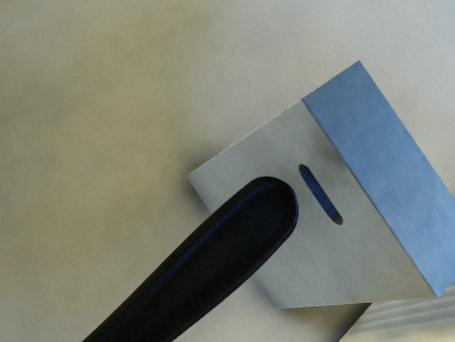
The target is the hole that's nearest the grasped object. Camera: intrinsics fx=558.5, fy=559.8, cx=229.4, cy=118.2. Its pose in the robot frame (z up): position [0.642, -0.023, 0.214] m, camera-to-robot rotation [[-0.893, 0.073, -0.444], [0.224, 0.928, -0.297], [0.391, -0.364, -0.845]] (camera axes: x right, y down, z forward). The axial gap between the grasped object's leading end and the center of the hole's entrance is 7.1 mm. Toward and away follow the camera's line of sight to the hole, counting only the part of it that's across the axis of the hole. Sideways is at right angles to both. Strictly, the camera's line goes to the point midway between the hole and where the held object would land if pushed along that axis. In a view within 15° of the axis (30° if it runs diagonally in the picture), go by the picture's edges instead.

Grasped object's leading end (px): (290, 189)
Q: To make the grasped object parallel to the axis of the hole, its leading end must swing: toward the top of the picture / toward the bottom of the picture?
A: Down
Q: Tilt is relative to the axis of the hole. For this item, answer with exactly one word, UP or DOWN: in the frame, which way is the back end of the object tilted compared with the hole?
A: DOWN
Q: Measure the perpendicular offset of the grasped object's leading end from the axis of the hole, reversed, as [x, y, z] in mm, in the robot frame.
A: [-2.9, 6.2, 0.6]
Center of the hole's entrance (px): (320, 194)
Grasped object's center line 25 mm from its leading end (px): (233, 241)
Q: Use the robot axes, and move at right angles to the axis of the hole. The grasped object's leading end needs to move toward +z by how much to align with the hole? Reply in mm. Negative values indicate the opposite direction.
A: 0.6
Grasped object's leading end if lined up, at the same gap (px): (304, 207)
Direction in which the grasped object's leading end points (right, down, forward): [0.68, -0.51, 0.52]
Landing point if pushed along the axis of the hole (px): (305, 176)
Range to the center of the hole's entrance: 17.2 cm
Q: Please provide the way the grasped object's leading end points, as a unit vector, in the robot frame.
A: [-0.88, -0.48, 0.01]
